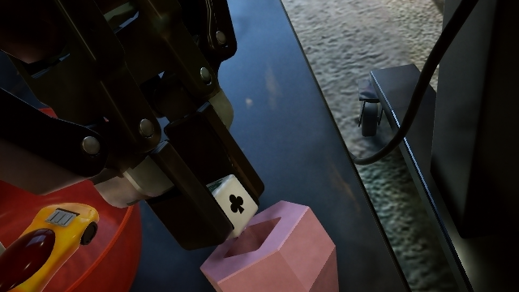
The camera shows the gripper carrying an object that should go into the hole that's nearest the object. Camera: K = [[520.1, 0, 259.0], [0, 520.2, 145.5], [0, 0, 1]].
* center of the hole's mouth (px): (252, 237)
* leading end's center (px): (234, 227)
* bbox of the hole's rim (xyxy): [220, 215, 283, 259]
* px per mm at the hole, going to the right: 2.9
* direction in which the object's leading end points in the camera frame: [0.57, 0.79, 0.22]
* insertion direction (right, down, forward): [0.55, 0.81, 0.20]
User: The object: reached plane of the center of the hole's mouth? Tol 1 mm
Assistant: no
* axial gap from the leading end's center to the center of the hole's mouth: 6.2 mm
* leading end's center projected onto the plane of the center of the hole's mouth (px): (244, 241)
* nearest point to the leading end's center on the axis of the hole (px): (242, 223)
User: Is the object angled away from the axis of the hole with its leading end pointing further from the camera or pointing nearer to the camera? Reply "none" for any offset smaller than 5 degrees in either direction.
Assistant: none
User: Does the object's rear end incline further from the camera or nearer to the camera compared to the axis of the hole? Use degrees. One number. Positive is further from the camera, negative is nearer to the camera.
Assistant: -1
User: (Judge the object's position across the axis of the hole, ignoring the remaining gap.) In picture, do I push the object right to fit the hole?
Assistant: Yes
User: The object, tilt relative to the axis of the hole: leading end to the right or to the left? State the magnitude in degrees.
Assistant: 2 degrees right
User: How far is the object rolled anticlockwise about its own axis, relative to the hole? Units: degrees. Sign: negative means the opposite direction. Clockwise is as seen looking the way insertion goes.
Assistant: +2
